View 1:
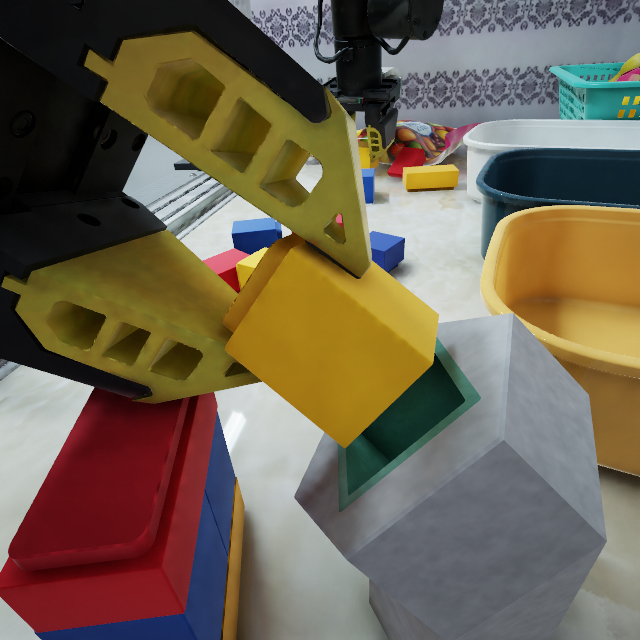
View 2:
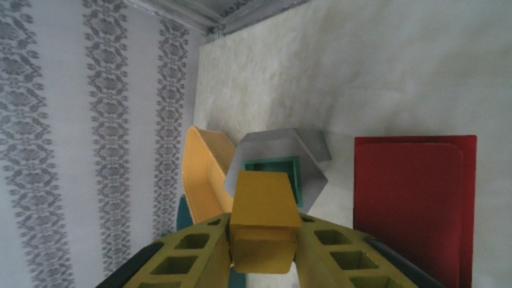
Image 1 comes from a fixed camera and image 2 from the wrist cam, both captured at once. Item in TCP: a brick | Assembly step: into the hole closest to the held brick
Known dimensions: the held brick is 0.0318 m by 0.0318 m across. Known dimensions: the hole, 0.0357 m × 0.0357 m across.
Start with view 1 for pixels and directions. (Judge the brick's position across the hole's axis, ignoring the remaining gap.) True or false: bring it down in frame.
True
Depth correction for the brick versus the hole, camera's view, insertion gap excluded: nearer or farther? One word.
farther
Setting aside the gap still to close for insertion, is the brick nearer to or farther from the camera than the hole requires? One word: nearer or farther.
nearer
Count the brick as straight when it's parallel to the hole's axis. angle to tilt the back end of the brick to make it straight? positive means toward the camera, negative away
+12°
